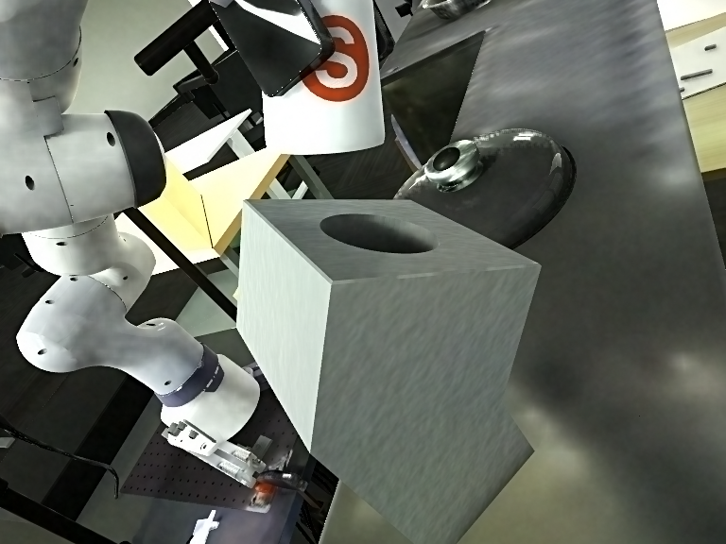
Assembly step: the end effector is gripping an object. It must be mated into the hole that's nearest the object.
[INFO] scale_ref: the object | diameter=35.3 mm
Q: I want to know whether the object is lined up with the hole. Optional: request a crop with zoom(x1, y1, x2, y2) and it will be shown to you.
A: zoom(170, 0, 510, 340)
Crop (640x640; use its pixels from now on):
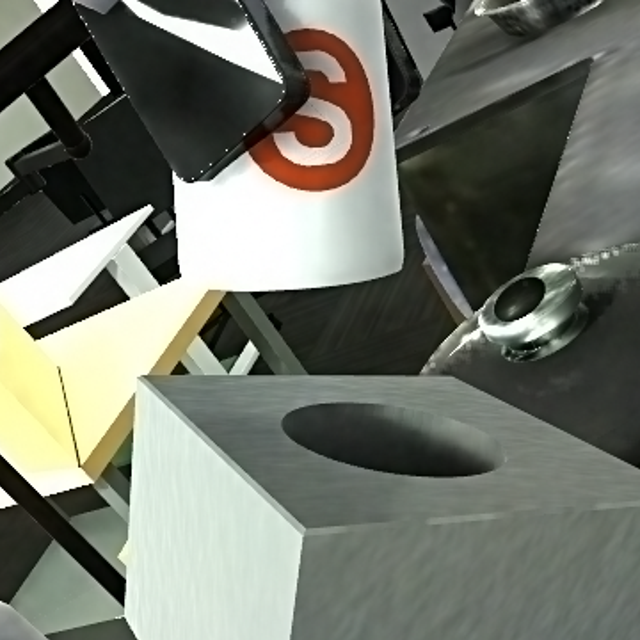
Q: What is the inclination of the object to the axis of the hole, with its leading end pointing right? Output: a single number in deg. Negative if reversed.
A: 11
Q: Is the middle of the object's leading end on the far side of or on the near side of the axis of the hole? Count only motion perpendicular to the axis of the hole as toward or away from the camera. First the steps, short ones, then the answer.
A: Leading end at [293, 275], hole at [394, 436]
Gap along the axis ≈ 21.2 mm
Pushed straight in, it lands at [279, 403]
Its miss has a component of 16.9 px to the far side
Scale that way ≈ 1.73 px/mm
Offset = 16.9 / 1.73 = 9.8 mm
=> far side
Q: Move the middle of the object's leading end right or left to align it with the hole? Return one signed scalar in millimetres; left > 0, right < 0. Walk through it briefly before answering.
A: Leading end at [293, 275], hole at [394, 436]
Gap along the axis ≈ 21.2 mm
Pushed straight in, it lands at [279, 403]
Its miss has a component of 118.2 px left
Scale that way ≈ 6.14 px/mm
Offset = 118.2 / 6.14 = 19.3 mm
=> -19.3
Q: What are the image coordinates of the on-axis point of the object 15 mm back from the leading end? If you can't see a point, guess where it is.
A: [285, 175]
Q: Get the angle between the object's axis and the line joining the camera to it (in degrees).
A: 83
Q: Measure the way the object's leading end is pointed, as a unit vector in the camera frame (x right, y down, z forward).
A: [0.05, 0.93, 0.37]
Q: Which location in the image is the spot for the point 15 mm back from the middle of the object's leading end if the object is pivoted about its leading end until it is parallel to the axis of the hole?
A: [304, 176]
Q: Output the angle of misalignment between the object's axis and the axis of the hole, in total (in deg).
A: 11
